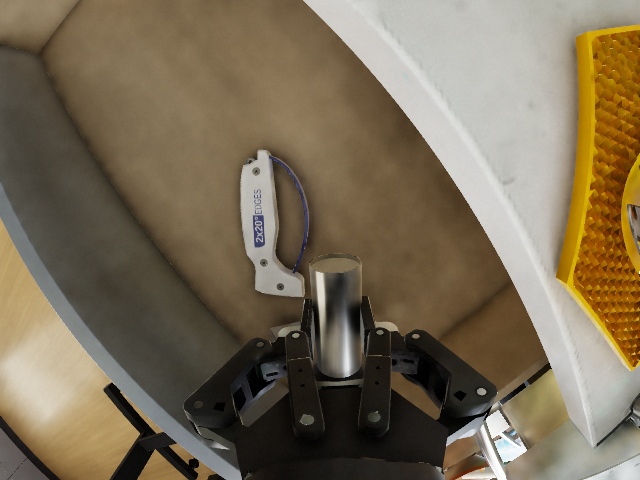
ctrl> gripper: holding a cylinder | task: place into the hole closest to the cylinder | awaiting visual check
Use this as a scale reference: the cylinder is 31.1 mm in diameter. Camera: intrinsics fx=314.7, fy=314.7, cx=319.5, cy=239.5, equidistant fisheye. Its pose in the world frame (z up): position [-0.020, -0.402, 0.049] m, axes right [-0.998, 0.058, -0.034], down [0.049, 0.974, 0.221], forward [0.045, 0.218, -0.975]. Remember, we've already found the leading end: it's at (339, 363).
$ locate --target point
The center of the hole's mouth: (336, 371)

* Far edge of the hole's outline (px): (335, 358)
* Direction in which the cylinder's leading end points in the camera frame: [0.06, 0.95, 0.31]
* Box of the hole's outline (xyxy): [312, 358, 359, 386]
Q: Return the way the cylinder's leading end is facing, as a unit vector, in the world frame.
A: [0.00, 1.00, -0.09]
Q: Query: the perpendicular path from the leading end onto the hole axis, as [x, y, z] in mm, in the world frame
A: [2.6, 0.0, -1.8]
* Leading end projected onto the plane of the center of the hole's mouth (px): (339, 373)
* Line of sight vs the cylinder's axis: 49 deg
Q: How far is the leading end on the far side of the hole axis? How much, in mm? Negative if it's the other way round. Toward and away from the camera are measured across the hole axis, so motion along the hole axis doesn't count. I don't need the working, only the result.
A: -1.9
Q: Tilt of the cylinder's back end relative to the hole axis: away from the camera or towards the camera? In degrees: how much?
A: Towards, 5 deg
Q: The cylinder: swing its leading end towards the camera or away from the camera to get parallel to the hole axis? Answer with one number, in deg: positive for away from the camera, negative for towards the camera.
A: -5
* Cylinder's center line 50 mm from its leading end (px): (337, 302)
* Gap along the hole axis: 9.1 mm
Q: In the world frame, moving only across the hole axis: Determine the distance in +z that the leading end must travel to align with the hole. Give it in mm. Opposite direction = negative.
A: -1.8
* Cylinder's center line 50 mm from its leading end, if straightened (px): (336, 299)
